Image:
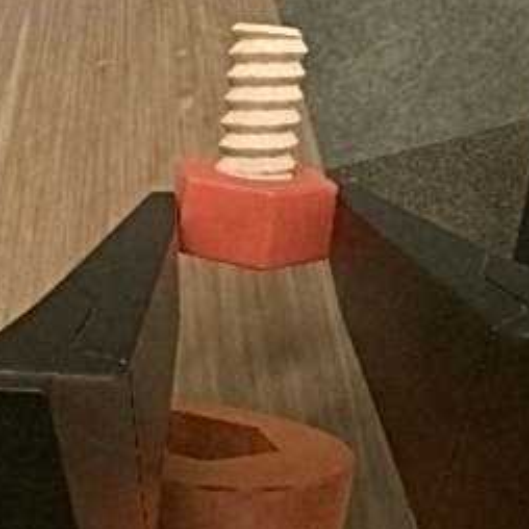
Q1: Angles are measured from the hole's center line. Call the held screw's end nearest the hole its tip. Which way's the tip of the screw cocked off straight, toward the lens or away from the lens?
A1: Away
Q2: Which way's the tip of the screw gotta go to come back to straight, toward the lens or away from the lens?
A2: Toward
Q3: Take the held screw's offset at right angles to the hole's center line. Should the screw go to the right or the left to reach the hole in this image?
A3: The left
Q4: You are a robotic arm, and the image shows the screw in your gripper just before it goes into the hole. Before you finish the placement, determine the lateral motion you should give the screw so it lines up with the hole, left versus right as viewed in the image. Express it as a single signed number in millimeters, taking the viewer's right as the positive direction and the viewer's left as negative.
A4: -4.8 mm
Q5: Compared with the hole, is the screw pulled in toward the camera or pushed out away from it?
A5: Pulled in
